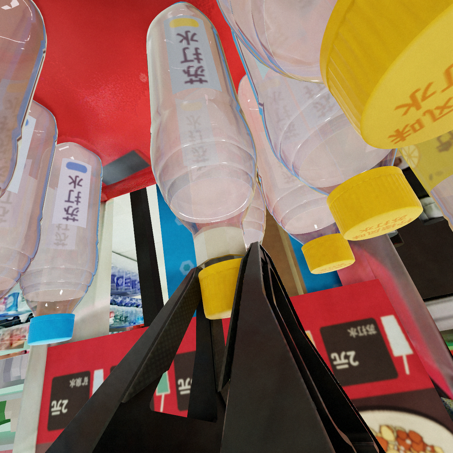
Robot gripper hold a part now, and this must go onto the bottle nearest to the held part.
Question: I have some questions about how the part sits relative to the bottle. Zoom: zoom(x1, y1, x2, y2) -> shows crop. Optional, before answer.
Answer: zoom(170, 220, 280, 330)
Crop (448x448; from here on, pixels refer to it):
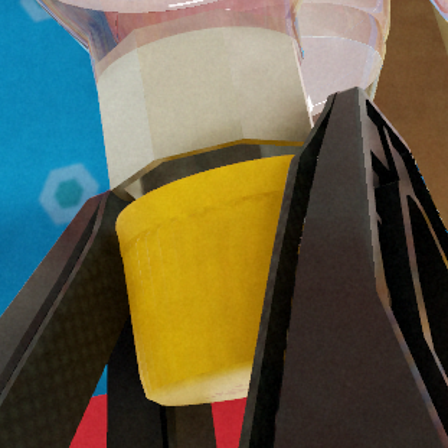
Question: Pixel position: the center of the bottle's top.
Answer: (220, 177)
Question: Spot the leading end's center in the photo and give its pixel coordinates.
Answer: (253, 203)
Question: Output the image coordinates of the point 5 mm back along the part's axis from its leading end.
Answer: (261, 246)
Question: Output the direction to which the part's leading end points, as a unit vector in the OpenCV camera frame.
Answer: [-0.18, -0.88, 0.44]
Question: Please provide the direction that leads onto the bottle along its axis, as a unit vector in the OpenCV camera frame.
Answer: [-0.18, -0.89, 0.43]
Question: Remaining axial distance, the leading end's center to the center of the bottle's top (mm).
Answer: 4.4 mm
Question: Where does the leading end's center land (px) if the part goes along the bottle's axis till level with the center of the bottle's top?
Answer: (245, 166)
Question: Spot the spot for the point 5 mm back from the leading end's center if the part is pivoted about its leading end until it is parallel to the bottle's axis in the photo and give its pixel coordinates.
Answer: (261, 246)
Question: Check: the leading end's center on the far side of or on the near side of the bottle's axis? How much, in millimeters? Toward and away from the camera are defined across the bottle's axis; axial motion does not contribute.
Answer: near side, 2.6 mm
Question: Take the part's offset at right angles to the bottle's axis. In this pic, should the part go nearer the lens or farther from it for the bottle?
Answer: Farther
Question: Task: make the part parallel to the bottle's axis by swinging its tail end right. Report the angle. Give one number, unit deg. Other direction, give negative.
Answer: 0
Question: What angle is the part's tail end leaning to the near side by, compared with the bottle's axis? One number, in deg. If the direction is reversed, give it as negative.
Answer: +1
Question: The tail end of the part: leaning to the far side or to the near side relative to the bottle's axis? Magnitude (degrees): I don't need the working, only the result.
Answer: near side, 1°
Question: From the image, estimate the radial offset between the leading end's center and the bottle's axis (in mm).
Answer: 4.1 mm
